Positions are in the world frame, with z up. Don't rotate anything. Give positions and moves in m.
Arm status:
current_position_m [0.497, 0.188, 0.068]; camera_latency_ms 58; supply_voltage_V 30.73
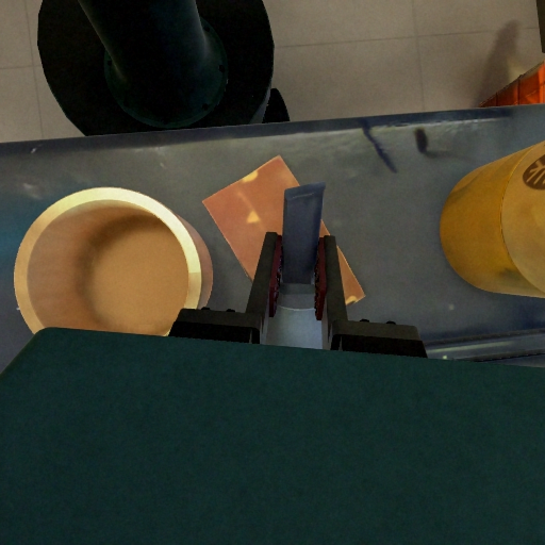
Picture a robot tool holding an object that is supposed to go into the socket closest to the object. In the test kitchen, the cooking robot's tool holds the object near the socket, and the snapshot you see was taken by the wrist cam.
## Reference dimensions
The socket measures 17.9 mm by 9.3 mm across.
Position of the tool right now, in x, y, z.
[0.497, 0.188, 0.068]
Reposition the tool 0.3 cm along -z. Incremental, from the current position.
[0.000, 0.000, -0.003]
